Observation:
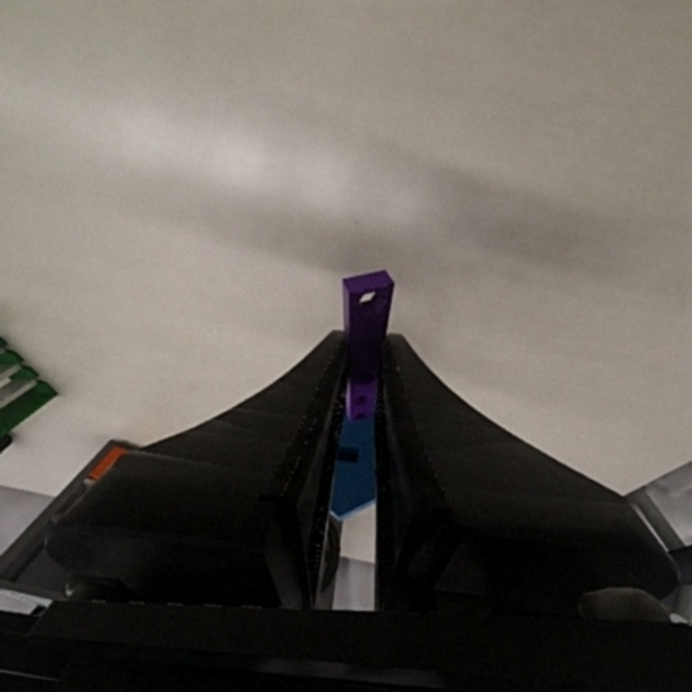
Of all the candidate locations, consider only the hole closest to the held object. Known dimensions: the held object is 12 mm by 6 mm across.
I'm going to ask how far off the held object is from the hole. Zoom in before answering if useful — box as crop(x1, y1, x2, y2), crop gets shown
crop(280, 330, 430, 480)
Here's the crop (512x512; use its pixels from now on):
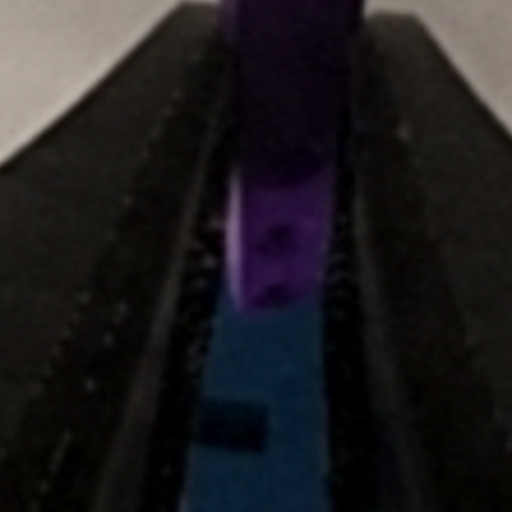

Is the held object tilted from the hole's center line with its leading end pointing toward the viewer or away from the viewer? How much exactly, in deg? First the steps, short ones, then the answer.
If it were straight, the held object would be seen about 24° from end-on
It's seen about 22° from end-on
Its rear end leans 24 - 22 = 2° toward the viewer, so its leading end points away from the viewer
Final answer: away, 2°

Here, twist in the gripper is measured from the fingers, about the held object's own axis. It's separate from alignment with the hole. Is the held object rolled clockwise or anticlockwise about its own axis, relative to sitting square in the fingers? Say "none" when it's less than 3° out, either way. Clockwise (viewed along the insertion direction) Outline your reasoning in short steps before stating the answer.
Across its leading end, its midline runs from (234, 302) to (311, 279)
Square in the fingers, that would run from (232, 287) to (313, 294)
So it's rolled about 22° anticlockwise
Final answer: anticlockwise

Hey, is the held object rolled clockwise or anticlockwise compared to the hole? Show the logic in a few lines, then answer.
Across its leading end, its midline runs from (234, 302) to (311, 279)
Matched to the hole, that would run from (233, 286) to (313, 295)
So it's rolled about 24° anticlockwise
Final answer: anticlockwise

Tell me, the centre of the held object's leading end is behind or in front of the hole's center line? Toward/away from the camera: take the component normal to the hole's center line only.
behind
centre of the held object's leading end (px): (273, 290)
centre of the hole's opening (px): (225, 424)
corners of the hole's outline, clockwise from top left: (187, 395), (268, 404), (264, 453), (180, 444)
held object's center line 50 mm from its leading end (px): (285, 102)
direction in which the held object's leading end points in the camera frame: [0.02, 0.60, 0.80]

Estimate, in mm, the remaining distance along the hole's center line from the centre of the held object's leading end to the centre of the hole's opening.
Hard to tell from this far: about 26 to 44 mm. A closer look would help.
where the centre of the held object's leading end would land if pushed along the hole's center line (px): (271, 370)
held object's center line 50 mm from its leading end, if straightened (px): (276, 91)
